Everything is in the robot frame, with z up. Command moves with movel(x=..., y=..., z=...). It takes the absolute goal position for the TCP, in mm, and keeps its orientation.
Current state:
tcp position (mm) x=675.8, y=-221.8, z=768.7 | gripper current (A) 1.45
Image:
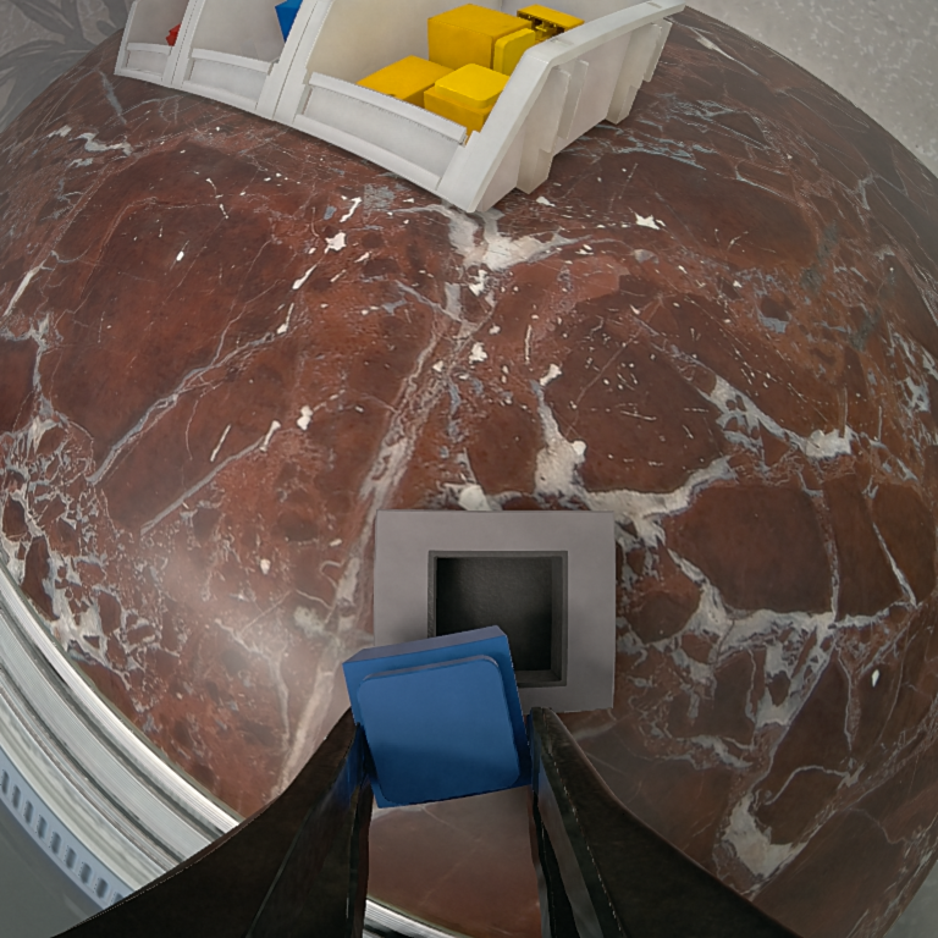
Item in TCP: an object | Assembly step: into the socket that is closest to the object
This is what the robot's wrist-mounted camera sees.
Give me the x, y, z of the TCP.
x=675.8, y=-221.8, z=768.7
